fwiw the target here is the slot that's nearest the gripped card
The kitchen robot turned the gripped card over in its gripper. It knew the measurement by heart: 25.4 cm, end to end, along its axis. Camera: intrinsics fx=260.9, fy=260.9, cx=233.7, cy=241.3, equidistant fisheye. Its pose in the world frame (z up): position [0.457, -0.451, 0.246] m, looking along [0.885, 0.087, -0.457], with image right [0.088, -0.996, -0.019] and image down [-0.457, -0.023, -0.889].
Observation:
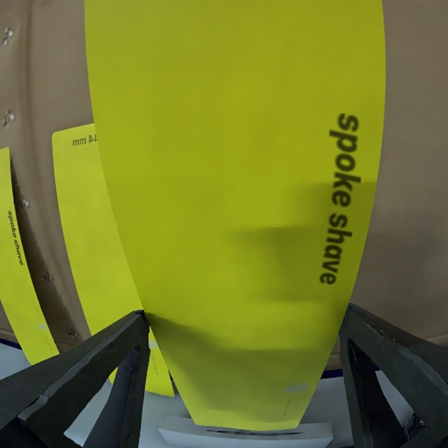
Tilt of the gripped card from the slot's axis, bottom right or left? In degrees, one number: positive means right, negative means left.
0.8

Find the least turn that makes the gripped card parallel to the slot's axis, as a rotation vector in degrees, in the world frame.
[1, 4, 0]

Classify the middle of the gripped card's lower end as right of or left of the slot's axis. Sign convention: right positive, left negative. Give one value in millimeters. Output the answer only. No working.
-7.8

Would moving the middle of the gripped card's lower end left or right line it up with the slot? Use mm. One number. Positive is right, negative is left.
7.8

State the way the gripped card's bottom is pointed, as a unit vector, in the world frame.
[0.07, -0.02, -1.00]

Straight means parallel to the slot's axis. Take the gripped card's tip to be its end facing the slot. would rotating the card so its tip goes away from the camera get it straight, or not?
no

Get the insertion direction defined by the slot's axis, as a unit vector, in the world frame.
[0.00, 0.00, -1.00]

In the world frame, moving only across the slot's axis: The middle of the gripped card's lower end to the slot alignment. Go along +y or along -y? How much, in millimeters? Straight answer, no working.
-y, 7.9 mm

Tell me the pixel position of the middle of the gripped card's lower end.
(245, 429)

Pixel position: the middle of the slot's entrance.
(255, 434)

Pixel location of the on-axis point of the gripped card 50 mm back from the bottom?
(245, 404)

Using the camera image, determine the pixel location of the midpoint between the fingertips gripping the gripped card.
(243, 323)

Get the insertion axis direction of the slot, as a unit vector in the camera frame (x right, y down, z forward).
[0.02, 0.89, 0.46]

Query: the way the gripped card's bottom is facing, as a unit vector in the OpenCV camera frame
[0.04, 0.86, 0.51]

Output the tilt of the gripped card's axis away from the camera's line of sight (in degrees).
17.9°

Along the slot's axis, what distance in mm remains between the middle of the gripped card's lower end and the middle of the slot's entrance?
12.2 mm

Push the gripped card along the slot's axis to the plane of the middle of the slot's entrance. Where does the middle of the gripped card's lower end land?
(245, 434)

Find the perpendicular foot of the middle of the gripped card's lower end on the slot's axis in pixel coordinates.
(256, 428)

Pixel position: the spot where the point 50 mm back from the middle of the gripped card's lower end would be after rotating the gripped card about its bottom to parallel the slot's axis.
(246, 399)

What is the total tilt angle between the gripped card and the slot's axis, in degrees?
4.0°
